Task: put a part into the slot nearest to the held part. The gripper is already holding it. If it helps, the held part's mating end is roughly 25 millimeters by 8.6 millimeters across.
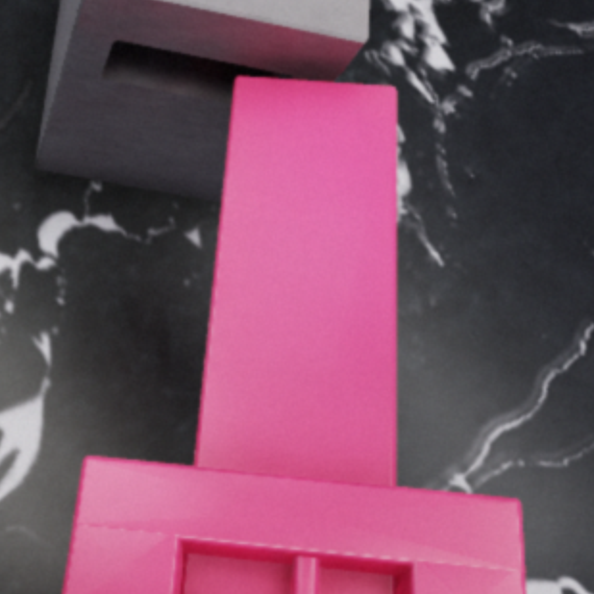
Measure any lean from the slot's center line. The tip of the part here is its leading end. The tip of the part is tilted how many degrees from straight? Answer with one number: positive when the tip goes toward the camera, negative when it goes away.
-11°

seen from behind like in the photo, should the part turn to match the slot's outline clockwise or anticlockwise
clockwise

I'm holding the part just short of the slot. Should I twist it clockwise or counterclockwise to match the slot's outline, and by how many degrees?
Clockwise, 16 degrees.

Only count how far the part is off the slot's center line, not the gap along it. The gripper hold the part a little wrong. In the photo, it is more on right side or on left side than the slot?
Right side

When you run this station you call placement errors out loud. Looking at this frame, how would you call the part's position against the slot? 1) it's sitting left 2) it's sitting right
2

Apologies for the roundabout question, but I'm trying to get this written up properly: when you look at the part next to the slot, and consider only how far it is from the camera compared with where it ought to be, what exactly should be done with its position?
Move it farther from the camera

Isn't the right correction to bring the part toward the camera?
No

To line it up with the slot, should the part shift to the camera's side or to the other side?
the other side
